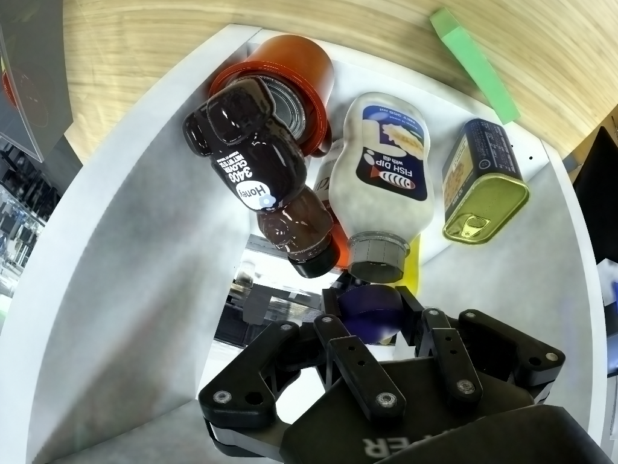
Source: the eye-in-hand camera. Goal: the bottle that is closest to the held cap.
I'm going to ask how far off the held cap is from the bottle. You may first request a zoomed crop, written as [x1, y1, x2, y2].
[310, 230, 430, 350]
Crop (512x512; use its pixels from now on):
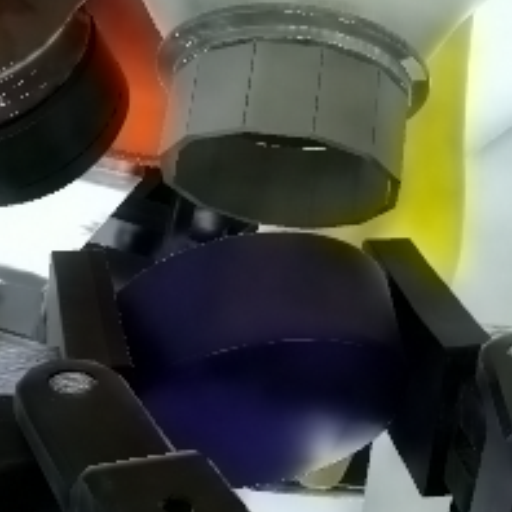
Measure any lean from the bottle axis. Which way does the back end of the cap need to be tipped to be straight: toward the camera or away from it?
The back end needs to be tipped away from the camera.
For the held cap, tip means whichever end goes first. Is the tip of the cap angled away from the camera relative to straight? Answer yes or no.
yes
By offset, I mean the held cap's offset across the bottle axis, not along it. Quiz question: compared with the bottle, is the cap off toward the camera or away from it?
Away from it
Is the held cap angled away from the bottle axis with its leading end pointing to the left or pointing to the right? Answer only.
Left
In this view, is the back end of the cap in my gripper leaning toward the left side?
No
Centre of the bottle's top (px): [278, 183]
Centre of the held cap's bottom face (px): [243, 319]
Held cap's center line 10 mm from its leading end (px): [253, 380]
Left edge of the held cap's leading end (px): [94, 330]
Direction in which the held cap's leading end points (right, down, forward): [0.00, -0.65, 0.76]
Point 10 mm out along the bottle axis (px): [268, 249]
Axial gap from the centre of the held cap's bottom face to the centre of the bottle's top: 20 mm
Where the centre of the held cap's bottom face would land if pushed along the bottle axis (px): [264, 189]
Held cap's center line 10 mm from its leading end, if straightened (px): [230, 388]
